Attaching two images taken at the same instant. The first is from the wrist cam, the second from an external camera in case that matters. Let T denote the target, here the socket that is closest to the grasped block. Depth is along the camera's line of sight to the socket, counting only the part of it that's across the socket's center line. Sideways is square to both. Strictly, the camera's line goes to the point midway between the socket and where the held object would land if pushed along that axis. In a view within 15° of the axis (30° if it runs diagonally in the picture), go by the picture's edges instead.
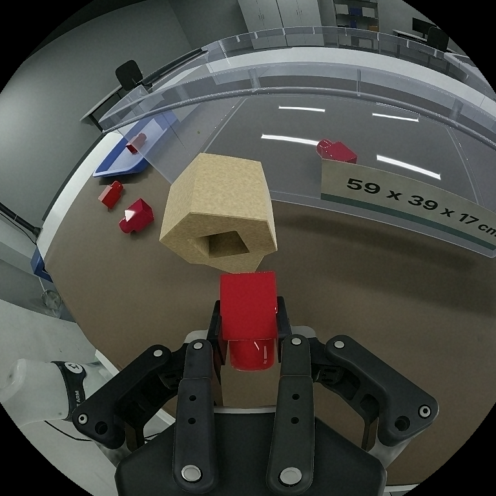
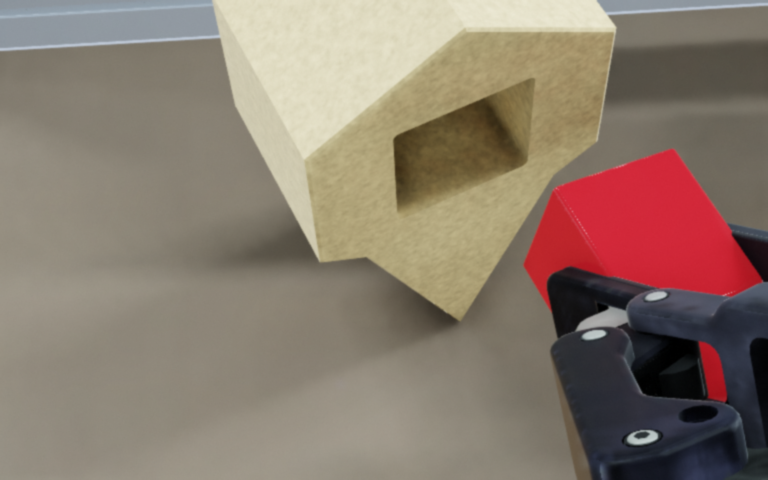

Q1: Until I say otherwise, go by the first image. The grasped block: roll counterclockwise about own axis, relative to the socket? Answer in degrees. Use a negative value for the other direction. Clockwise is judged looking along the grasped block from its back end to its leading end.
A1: -10
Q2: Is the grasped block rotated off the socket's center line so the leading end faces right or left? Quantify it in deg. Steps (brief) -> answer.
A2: Leading end at (249, 279)
50 mm back along its center line: (252, 358)
If it were straight, that would be at (252, 358)
The difference has a component of 0.4 px left
At about 1.67 px/mm, that's 0.4 / 1.67 = 0.2 mm
Its back end leans asin(0.2 / 50) = 0° that way
Answer: 0°
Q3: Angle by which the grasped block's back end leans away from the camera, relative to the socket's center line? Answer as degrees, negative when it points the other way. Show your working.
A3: If it were straight, the grasped block would be seen about 73° from end-on
It's seen about 75° from end-on
Its back end leans 75 - 73 = 2° farther from the camera, so its leading end points closer to the camera
Answer: 2
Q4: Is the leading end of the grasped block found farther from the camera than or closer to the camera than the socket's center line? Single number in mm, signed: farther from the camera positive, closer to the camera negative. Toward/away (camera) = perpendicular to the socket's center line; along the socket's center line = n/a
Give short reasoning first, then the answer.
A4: The first image: leading end at (249, 279), socket at (220, 246)
The second image: leading end at (596, 208), socket at (464, 151)
Let g be the gap along the axis, d the offset away from the first image's camera, and s the offset to the right in the first image
s ≈ 19.3 mm
In the first image it looks 21.2 mm out along the axis: 0.9 g + 0.44 d - 0.03 s = 21.2
In the second image it looks 18.4 mm across the axis (right is positive): -0.59 d + 0.81 s = 18.4
Solving: g = 26.5 mm, d = -4.7 mm
Answer: -4.7
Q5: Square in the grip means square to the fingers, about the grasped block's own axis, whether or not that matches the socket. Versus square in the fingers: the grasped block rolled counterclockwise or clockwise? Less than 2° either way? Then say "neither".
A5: neither
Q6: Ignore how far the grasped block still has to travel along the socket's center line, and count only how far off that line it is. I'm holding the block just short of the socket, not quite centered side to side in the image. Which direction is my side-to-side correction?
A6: Leftward.
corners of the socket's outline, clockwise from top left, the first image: (186, 239), (236, 230), (250, 252), (208, 258)
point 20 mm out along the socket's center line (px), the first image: (219, 272)
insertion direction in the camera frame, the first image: [-0.04, -0.90, 0.43]
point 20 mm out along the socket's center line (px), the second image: (505, 216)
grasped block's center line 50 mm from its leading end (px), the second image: (715, 391)
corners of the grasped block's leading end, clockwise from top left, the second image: (553, 186), (675, 146), (635, 226), (521, 266)
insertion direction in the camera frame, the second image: [-0.44, -0.77, 0.47]
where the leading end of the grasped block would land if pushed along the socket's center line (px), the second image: (538, 122)
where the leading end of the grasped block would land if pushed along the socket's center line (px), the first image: (247, 243)
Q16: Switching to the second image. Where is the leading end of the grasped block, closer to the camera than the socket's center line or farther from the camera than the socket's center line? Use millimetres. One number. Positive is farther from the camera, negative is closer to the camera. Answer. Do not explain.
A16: 8.2
